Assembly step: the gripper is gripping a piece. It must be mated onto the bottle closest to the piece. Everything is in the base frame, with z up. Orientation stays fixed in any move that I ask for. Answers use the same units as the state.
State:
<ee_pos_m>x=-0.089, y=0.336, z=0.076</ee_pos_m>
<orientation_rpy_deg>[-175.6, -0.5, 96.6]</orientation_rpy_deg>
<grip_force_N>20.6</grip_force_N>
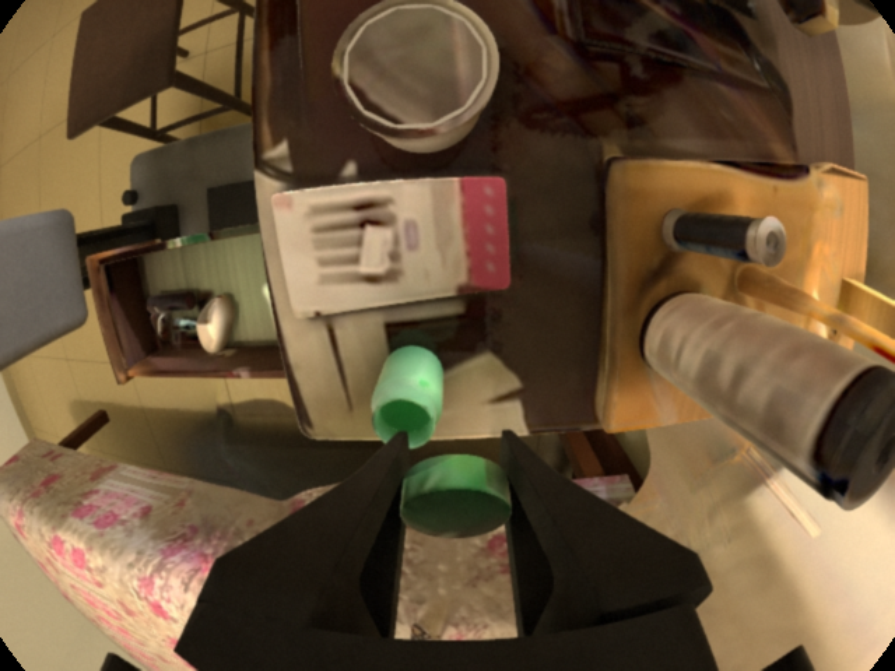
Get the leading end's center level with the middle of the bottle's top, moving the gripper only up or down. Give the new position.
x=-0.089, y=0.336, z=0.035
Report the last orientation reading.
[-175.6, -0.5, 96.6]
